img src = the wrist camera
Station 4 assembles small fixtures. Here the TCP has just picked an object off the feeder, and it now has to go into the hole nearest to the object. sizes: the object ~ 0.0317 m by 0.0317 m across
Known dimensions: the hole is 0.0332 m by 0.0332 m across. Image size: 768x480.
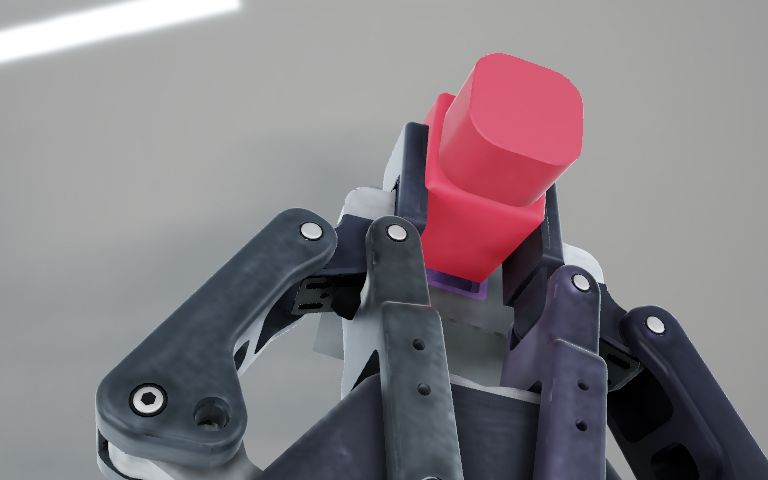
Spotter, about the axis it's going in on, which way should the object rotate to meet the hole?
Clockwise
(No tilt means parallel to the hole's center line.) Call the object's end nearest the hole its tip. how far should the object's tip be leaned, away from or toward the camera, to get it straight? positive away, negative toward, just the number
-24°
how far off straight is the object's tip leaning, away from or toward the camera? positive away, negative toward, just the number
+24°
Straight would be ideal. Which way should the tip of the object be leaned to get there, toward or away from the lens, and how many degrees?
Toward the lens, 24°
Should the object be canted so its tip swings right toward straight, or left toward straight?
Right
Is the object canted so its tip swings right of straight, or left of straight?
Left
